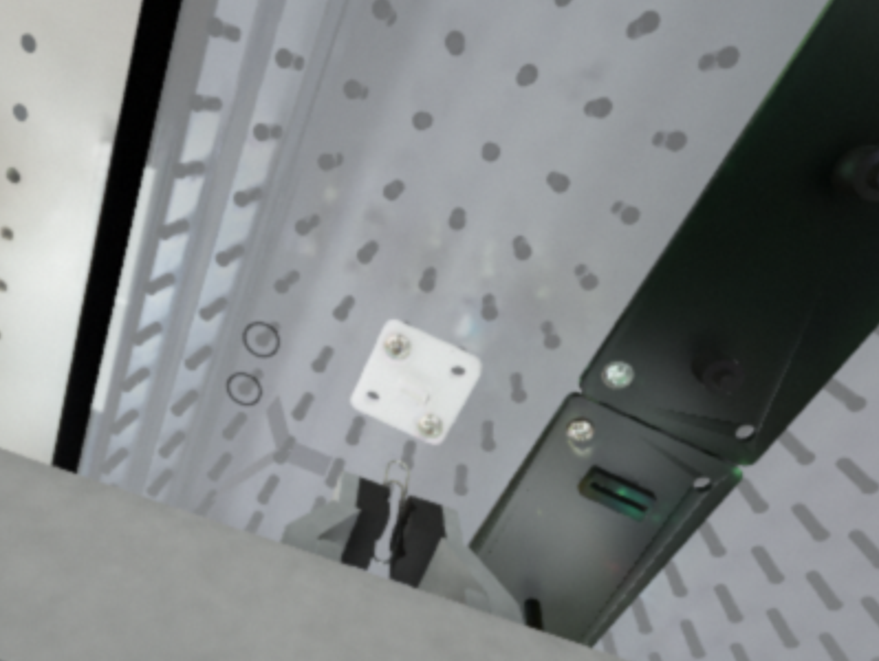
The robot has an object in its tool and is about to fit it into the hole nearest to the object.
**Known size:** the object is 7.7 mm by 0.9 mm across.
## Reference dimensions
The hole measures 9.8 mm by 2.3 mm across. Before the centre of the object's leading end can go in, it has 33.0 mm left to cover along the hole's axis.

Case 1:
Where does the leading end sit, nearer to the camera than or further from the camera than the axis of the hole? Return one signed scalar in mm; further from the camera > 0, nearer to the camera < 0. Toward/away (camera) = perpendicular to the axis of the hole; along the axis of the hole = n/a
6.1
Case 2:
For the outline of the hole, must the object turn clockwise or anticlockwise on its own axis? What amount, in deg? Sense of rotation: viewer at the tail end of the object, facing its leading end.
Can't tell exactly from this view: probably between 23° clockwise and 6° anticlockwise. A closer look or another angle would help.
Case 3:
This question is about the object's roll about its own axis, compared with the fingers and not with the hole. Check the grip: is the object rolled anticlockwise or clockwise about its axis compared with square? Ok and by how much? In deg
Can't tell exactly from this view: probably between 8° clockwise and 20° anticlockwise. A closer look or another angle would help.
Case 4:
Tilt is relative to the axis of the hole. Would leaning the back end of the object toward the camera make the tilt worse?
No
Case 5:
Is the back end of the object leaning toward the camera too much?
No
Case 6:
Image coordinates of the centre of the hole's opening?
[412, 394]
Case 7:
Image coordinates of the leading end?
[399, 460]
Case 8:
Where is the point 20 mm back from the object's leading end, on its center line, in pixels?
[390, 516]
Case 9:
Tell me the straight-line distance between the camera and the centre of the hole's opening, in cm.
20.2 cm
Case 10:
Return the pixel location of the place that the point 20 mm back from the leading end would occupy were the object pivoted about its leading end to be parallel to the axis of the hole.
[390, 501]
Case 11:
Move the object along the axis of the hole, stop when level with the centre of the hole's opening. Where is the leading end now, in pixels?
[411, 409]
